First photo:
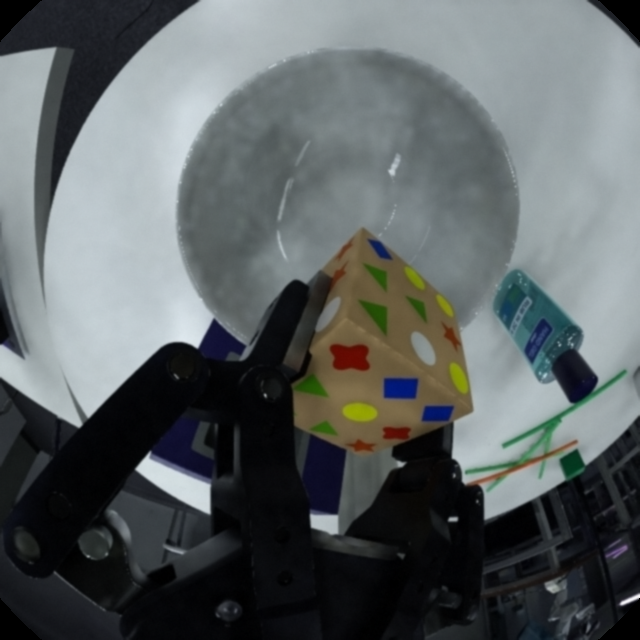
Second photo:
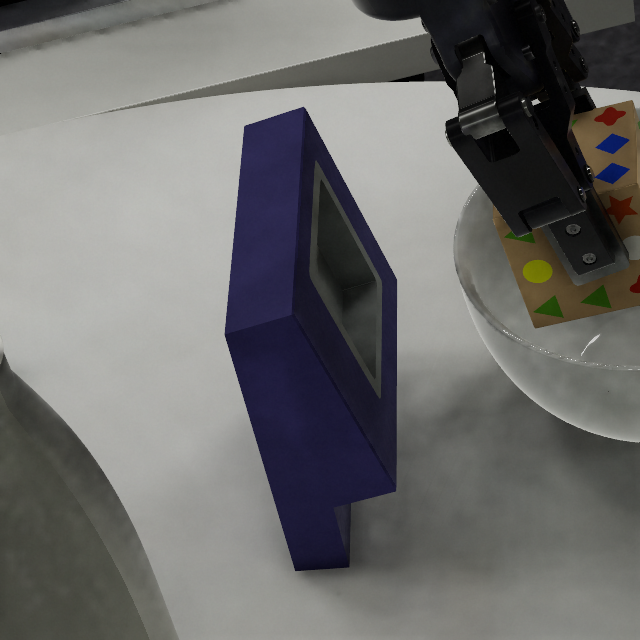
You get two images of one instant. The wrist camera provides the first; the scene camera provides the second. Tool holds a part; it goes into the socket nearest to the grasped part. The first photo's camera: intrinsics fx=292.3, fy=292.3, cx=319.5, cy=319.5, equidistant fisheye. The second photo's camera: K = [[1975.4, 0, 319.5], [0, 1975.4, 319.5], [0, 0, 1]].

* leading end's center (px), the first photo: (322, 380)
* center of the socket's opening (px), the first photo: (262, 419)
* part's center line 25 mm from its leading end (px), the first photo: (360, 352)
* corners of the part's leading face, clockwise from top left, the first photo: (286, 308), (372, 362), (363, 458), (247, 404)
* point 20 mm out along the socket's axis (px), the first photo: (275, 410)
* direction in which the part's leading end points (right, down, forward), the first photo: [-0.56, 0.55, 0.62]
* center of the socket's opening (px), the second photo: (347, 279)
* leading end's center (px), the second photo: (511, 231)
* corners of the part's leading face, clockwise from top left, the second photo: (490, 133), (530, 242), (532, 330), (491, 219)
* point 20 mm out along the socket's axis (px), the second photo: (396, 264)
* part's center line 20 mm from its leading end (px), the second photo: (563, 219)
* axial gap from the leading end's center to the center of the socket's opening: 66 mm
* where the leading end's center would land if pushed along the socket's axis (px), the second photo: (347, 280)
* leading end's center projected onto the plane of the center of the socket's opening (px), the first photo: (262, 419)
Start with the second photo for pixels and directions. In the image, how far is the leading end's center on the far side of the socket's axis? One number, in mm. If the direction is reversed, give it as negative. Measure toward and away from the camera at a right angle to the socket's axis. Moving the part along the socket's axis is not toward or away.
0
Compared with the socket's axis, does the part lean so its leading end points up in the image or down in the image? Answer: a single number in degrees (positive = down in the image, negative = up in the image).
-3
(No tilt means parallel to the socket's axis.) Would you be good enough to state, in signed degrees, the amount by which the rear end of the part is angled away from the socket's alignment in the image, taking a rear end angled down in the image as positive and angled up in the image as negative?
+3°
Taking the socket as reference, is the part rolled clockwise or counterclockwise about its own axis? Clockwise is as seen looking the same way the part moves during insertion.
clockwise
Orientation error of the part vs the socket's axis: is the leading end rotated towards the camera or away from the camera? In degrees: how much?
2° towards
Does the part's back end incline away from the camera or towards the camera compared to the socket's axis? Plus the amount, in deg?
2° away
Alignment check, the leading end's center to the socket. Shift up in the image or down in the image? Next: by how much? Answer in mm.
0 mm
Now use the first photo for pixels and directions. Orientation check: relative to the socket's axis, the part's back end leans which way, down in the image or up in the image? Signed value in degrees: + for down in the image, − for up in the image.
-3
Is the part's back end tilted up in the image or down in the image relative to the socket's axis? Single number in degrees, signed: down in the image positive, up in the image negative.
-3
